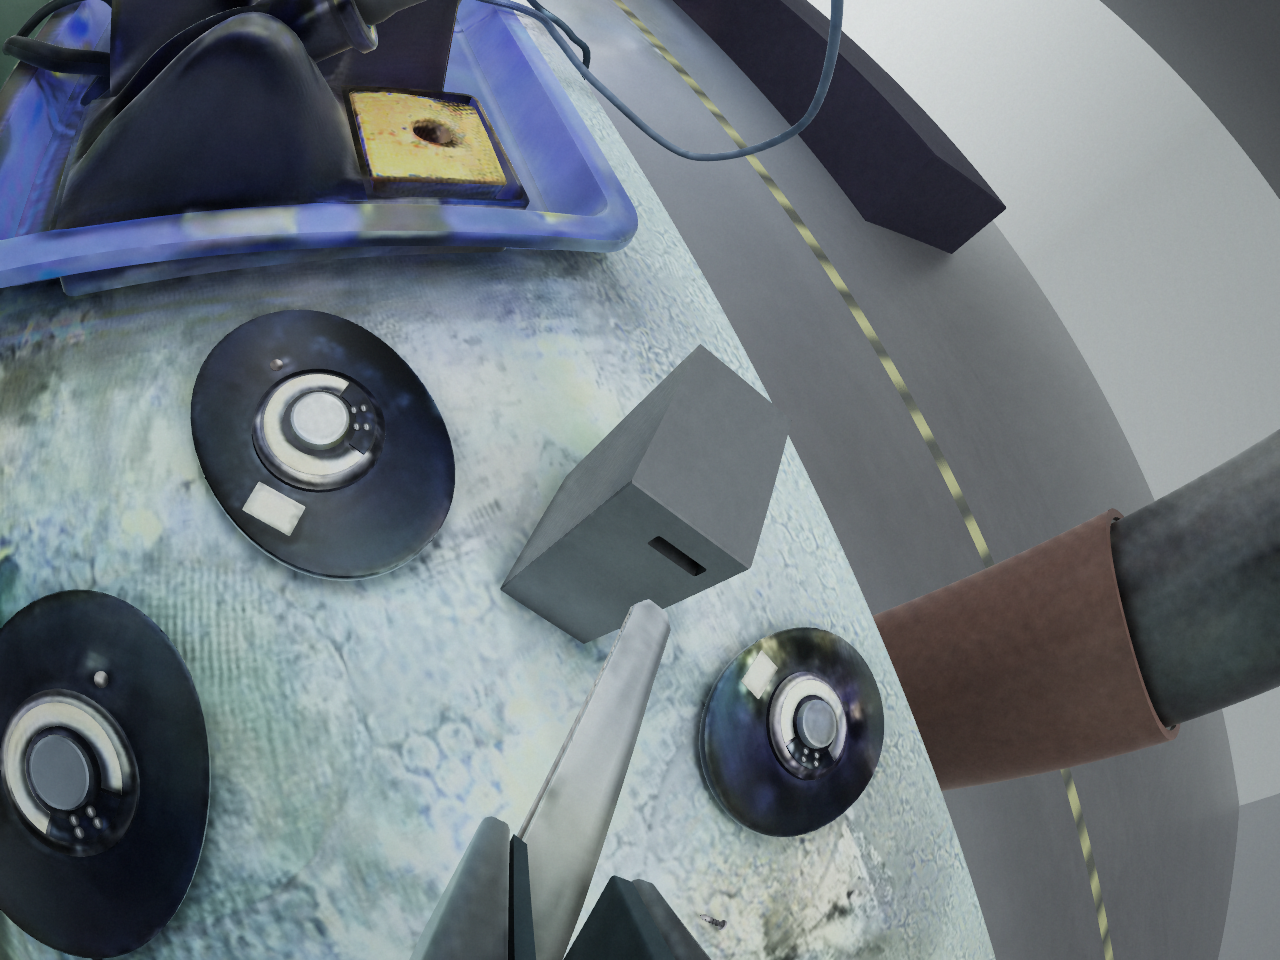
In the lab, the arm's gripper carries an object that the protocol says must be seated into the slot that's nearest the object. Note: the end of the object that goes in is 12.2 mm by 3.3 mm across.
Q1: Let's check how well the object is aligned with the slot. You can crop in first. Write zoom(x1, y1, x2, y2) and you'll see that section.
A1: zoom(410, 540, 780, 910)
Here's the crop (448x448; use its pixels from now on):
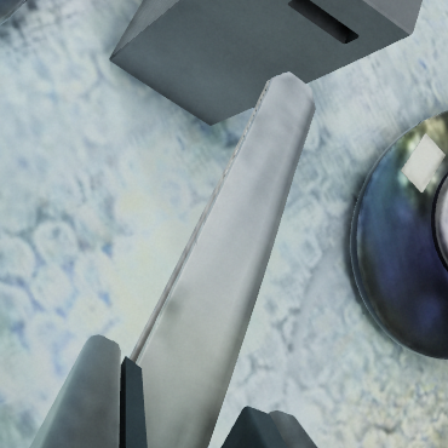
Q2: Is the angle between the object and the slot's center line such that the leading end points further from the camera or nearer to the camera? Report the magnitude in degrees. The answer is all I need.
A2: 11.7° further
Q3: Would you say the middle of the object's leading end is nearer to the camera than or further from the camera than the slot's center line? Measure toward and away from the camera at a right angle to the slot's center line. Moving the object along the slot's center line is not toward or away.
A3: nearer
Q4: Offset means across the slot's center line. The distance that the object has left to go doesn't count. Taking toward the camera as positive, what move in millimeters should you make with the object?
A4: -2 mm
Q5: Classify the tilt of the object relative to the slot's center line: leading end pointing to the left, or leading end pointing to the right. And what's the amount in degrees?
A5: 0.9° left
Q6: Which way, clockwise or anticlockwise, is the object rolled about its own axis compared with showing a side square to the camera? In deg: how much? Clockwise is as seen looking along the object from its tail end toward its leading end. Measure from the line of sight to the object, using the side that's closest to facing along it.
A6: 25.7° clockwise
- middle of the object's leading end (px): [296, 82]
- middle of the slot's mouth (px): [323, 20]
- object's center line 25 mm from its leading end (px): [249, 202]
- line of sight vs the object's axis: 50.1°
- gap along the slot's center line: 15 mm
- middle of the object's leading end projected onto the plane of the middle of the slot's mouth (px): [323, 15]
